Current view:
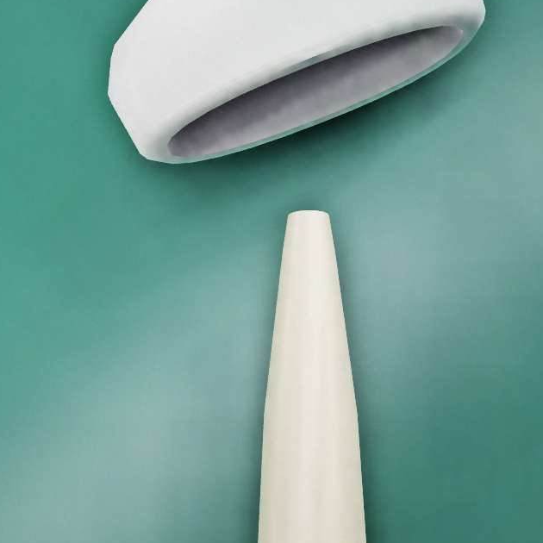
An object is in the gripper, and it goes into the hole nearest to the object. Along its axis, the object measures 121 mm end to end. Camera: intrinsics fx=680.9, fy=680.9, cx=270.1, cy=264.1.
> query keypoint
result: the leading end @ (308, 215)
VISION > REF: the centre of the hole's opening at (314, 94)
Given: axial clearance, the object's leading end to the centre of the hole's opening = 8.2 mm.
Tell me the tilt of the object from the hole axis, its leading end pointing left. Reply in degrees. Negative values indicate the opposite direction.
-20
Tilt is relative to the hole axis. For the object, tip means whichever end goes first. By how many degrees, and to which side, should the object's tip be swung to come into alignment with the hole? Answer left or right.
20 degrees, left
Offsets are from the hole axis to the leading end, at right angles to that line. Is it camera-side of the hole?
Yes.
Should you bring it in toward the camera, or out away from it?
Out away from it
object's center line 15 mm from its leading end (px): (310, 446)
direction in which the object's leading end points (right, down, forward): [0.00, -0.98, 0.19]
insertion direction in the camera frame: [-0.35, -0.92, 0.19]
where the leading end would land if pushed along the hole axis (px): (266, 109)
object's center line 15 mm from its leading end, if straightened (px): (394, 430)
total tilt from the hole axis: 20°
